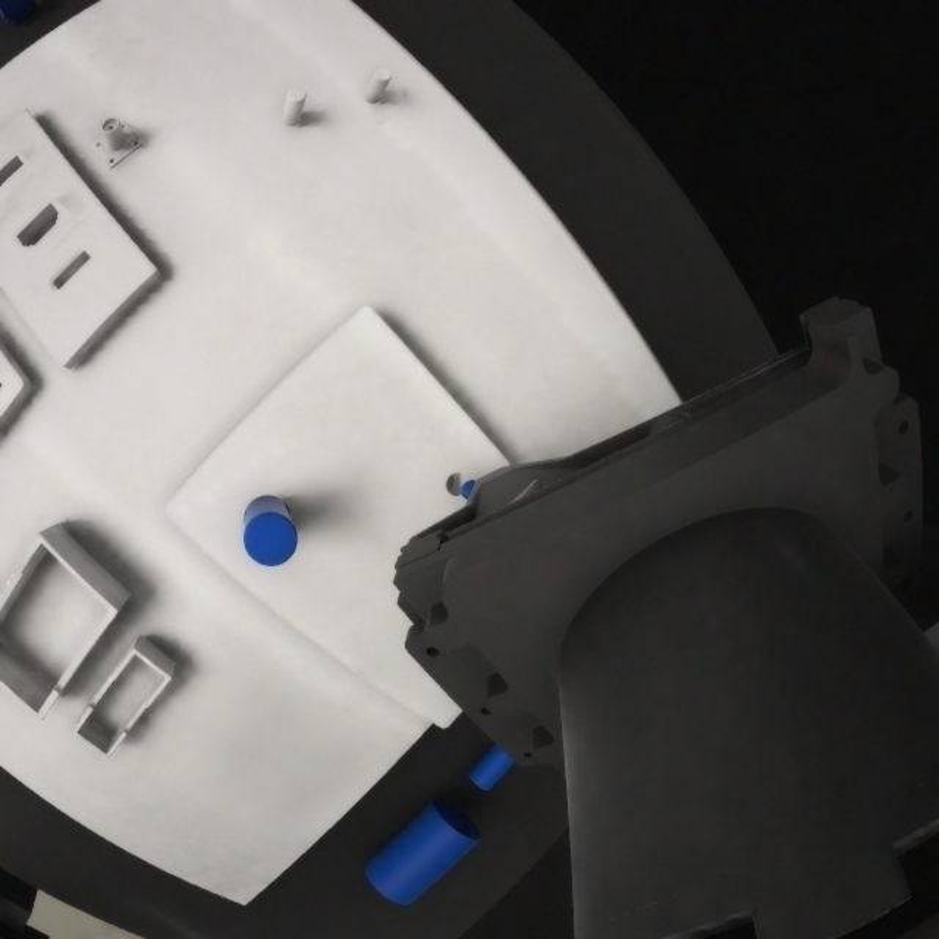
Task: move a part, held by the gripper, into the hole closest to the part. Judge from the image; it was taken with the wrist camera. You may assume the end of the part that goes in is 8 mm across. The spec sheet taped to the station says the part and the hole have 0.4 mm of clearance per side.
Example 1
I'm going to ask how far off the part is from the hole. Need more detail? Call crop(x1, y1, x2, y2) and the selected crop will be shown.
crop(390, 390, 540, 540)
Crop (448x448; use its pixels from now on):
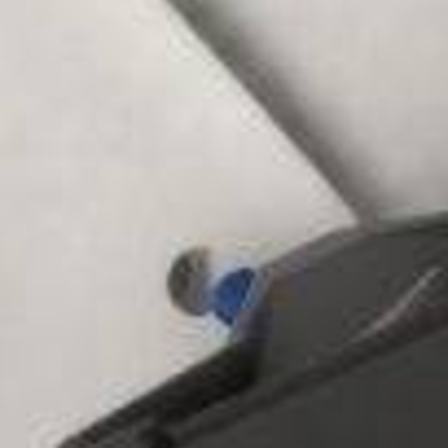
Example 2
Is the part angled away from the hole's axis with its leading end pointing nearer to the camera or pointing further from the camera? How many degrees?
Hard to tell from this view: somewhere between 35° nearer and 6° further. A closer look or another angle would help.
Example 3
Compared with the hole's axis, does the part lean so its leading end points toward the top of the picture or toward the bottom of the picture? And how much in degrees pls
Unclear from this view: probably between 37° up and 4° down. A closer look or another angle would help.
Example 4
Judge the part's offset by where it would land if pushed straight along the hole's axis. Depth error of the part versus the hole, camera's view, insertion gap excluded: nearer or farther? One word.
farther
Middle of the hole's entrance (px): [200, 281]
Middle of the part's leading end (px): [239, 297]
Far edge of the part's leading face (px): [266, 303]
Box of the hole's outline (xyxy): [169, 247, 231, 315]
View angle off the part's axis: 29°
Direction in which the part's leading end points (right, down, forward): [-0.44, -0.16, 0.88]
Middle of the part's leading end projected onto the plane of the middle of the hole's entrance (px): [225, 294]
